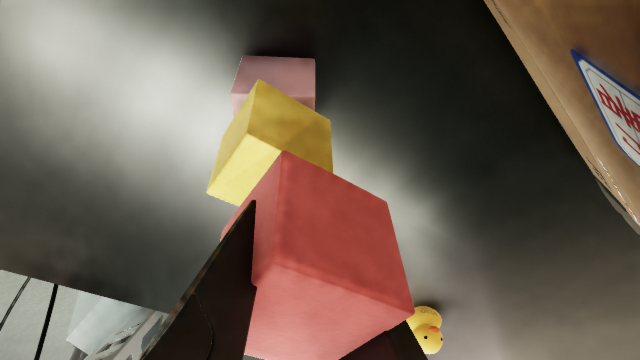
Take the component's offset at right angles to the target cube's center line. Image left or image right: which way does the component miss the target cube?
Image right
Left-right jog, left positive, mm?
12.0 mm
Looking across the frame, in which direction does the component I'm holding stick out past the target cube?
To the right.
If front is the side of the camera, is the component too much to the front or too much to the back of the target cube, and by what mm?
Too much to the front, 12.8 mm.
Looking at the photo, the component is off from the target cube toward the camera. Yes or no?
Yes
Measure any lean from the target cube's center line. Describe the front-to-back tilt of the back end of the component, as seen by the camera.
Leaning toward the camera
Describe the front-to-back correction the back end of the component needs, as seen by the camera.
Leaning away from the camera
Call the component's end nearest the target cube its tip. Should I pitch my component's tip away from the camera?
No.
